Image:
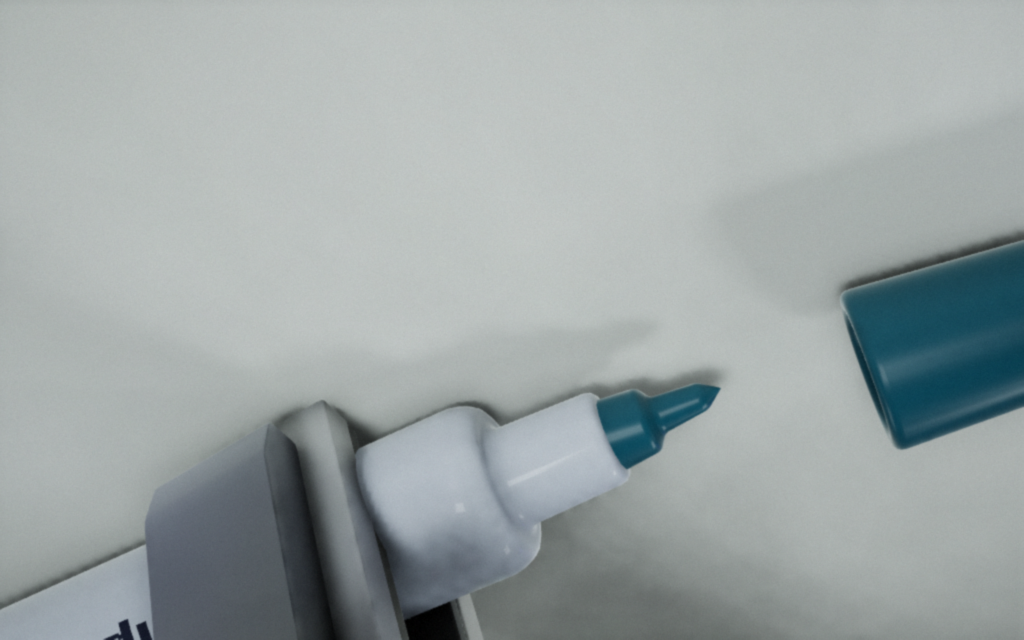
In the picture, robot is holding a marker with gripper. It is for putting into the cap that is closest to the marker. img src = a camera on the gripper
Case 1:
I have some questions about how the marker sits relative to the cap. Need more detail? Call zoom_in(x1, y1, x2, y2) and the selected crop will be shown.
zoom_in(350, 20, 970, 640)
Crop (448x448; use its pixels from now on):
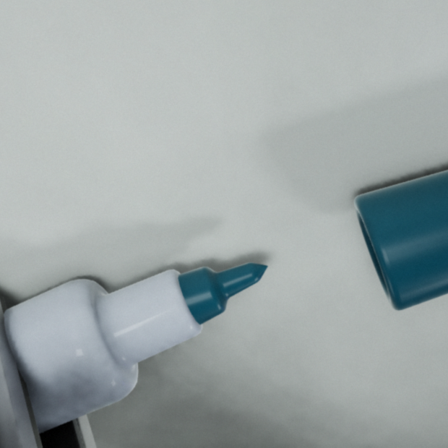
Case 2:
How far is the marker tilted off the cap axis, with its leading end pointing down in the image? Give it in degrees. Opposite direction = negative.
-5.2
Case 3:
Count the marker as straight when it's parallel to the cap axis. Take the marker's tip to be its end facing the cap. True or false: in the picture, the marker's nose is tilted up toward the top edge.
True
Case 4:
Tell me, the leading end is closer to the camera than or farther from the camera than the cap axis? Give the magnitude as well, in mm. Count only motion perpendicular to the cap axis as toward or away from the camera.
Hard to tell from this view: somewhere between 5 mm closer and 6 mm farther. I'd look again from closer, or from another side.
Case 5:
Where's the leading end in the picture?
(268, 265)
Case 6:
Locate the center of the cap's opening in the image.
(372, 254)
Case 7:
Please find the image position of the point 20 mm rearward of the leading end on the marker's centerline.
(139, 321)
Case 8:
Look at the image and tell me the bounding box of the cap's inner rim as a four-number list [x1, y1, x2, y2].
[357, 213, 388, 296]
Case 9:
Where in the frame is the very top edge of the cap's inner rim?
(357, 213)
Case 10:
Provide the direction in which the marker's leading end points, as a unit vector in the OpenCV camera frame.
[0.89, -0.41, -0.21]
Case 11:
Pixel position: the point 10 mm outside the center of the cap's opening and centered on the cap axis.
(299, 277)
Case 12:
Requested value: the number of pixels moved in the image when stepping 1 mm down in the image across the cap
7.6
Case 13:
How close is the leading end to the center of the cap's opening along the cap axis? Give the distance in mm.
14 mm
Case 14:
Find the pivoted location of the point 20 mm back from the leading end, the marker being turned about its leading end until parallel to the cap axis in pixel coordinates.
(135, 309)
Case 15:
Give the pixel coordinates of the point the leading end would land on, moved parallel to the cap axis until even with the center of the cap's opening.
(364, 234)
